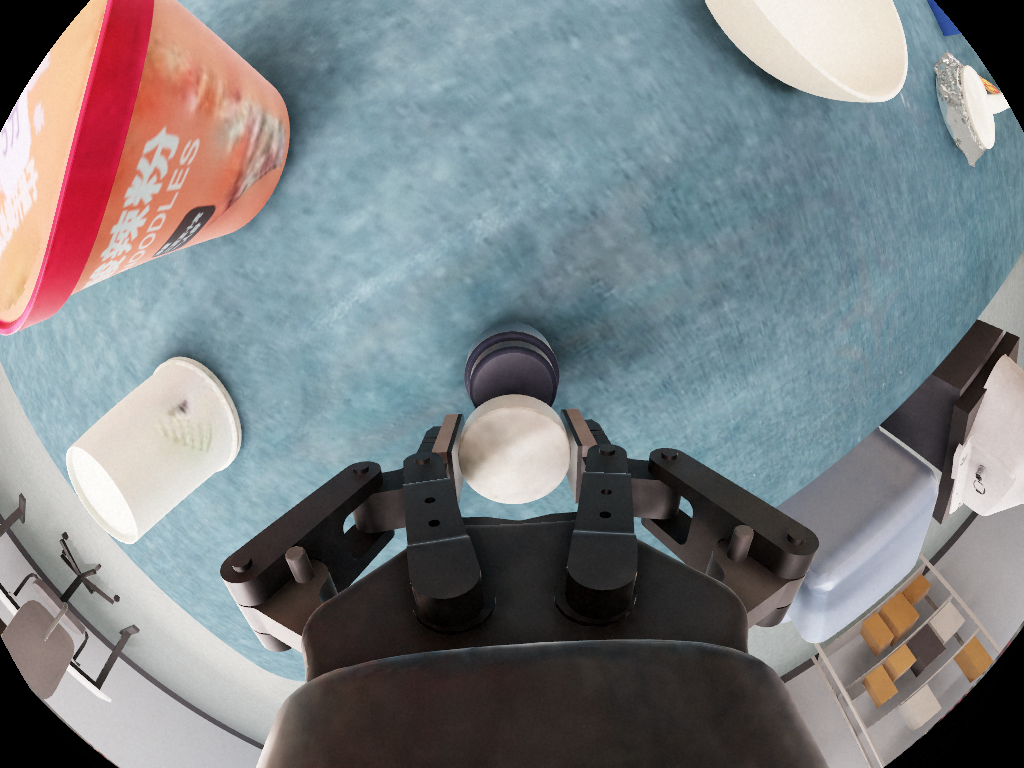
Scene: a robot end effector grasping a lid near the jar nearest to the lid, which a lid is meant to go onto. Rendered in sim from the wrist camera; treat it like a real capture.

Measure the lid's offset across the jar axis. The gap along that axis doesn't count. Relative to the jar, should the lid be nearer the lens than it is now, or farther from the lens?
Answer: Nearer
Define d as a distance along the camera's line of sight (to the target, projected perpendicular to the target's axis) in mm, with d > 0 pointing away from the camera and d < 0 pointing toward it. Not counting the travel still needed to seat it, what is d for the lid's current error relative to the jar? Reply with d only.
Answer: 16.6
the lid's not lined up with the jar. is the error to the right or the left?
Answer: to the left
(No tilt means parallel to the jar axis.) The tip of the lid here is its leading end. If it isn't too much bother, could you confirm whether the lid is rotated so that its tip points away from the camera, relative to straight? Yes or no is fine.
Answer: Yes
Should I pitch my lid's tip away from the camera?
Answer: No.
